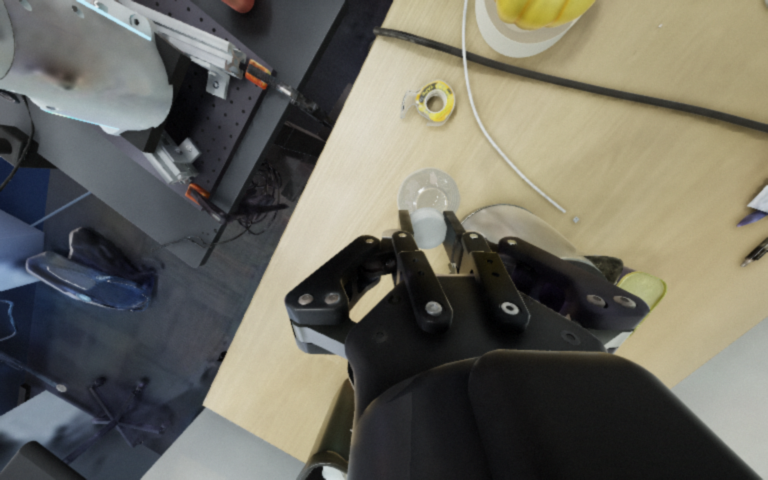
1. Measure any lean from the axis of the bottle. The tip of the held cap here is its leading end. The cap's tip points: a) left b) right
a
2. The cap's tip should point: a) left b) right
b
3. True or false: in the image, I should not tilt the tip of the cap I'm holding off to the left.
True
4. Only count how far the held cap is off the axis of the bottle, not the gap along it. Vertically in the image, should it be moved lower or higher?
Higher
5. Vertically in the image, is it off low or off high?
Low
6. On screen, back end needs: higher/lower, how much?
Higher, 18°
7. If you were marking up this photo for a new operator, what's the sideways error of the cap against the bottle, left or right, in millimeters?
Left, 6.3 mm
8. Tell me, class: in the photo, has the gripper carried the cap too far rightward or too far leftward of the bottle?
It has carried it too far leftward.
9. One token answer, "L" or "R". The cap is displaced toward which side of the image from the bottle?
L
